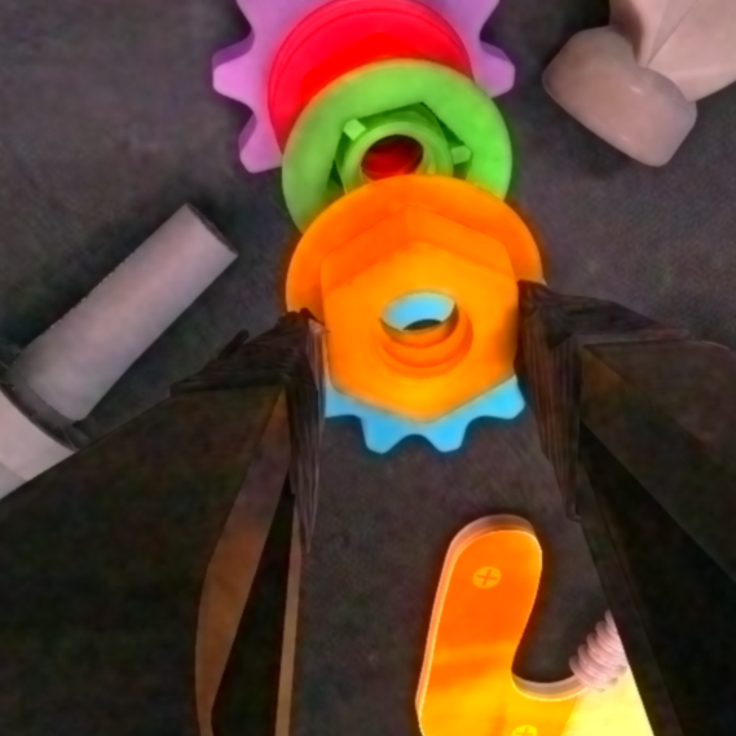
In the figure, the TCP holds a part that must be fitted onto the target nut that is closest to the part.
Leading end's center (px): x=414, y=288
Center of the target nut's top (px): x=399, y=174
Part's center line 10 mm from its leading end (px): x=420, y=327
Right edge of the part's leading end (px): x=537, y=249
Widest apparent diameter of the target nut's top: 233 px
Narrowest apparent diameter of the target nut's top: 213 px
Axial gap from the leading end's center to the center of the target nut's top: 22 mm
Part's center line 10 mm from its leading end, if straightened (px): x=426, y=325

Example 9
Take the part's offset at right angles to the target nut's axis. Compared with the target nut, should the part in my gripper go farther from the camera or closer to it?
It should go closer to the camera.

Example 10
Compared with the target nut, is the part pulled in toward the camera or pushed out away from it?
Pushed out
